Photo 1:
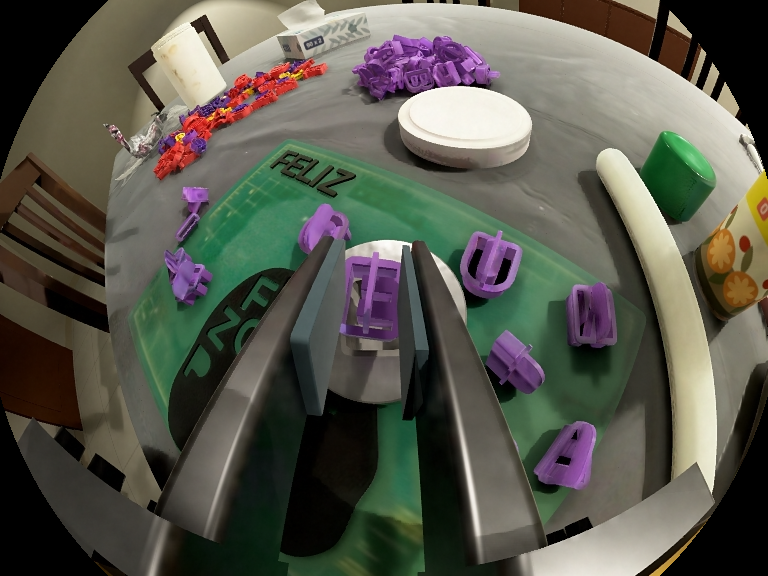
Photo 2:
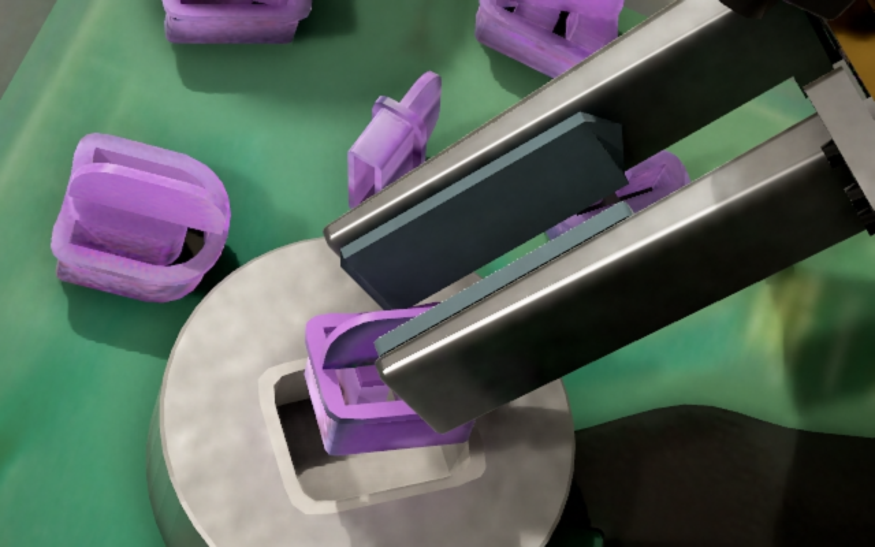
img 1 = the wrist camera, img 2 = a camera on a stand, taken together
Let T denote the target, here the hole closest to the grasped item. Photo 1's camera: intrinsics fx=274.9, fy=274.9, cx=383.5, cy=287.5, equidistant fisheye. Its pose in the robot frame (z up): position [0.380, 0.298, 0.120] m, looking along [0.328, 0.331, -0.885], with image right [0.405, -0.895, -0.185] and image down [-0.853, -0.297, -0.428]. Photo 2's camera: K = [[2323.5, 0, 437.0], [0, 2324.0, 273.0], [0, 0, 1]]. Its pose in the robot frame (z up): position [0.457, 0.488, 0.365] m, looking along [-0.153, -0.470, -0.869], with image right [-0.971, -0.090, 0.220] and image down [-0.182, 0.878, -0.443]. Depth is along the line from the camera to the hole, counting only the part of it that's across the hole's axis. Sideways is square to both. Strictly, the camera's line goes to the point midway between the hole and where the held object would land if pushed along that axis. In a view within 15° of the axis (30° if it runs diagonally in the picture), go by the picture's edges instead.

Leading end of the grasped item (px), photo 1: (371, 306)
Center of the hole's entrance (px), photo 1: (376, 312)
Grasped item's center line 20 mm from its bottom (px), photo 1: (371, 284)
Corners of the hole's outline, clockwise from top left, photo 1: (350, 280), (406, 276), (407, 349), (344, 350)
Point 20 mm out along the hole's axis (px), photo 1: (363, 291)
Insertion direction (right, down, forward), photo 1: [0.19, 0.43, 0.88]
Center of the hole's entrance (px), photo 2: (371, 421)
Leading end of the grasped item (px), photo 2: (386, 403)
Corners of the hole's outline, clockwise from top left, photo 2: (265, 373), (435, 340), (477, 470), (305, 507)
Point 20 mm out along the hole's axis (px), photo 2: (396, 372)
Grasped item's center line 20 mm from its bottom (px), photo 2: (408, 324)
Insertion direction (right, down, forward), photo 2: [-0.22, 0.44, 0.87]
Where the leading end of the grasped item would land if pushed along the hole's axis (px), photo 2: (376, 422)
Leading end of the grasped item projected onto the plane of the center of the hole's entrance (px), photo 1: (375, 314)

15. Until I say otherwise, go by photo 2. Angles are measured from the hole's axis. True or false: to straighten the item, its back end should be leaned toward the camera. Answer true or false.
true

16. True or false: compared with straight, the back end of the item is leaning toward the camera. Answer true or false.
false

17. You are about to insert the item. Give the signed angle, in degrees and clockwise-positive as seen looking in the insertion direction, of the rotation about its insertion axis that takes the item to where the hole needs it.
-5°

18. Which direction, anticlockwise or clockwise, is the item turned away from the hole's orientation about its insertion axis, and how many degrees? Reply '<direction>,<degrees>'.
clockwise,5

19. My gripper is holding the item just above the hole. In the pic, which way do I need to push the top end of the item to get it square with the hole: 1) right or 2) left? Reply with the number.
1

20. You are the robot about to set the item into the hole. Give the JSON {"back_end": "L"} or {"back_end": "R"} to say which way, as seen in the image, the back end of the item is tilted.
{"back_end": "L"}

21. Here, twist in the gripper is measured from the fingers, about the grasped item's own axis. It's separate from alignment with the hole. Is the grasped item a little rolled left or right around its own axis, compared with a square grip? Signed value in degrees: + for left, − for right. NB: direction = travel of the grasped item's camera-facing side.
+4

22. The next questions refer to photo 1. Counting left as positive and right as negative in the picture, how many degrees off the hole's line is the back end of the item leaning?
-10°

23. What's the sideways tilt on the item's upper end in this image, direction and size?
Right, 10°
